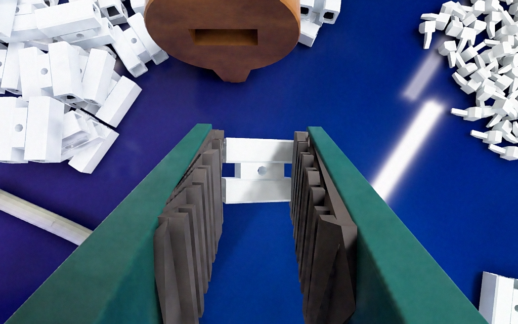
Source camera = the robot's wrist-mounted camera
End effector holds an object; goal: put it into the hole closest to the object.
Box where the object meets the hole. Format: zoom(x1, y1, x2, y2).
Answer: zoom(130, 0, 440, 310)
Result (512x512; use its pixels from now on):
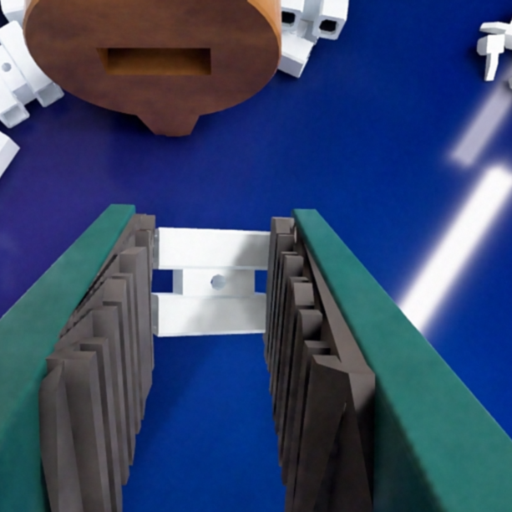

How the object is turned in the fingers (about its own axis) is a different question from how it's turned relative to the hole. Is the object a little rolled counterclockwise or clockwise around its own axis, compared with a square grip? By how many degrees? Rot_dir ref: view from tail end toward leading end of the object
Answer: 18 degrees clockwise

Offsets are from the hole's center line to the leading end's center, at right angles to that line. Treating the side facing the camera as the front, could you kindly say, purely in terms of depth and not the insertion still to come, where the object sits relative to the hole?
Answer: In front of it

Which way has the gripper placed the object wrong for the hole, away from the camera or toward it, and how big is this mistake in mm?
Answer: Toward the camera, 6.1 mm.

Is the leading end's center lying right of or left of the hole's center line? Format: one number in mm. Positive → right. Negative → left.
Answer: +10.7

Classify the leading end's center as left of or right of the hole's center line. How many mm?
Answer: 10.7 mm right

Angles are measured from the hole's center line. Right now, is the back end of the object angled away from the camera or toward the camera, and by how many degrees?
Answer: Away from the camera, 8 degrees

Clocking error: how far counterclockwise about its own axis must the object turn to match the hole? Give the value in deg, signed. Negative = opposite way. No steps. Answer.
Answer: +18
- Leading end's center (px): (211, 231)
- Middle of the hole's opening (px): (156, 62)
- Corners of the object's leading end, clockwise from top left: (150, 231), (159, 227), (274, 231), (256, 234)
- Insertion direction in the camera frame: [0.00, -0.99, 0.14]
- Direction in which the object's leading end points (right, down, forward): [0.01, -1.00, 0.00]
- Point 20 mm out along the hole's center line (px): (153, 160)

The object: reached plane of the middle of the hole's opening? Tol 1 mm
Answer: No
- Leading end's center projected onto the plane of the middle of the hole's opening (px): (212, 45)
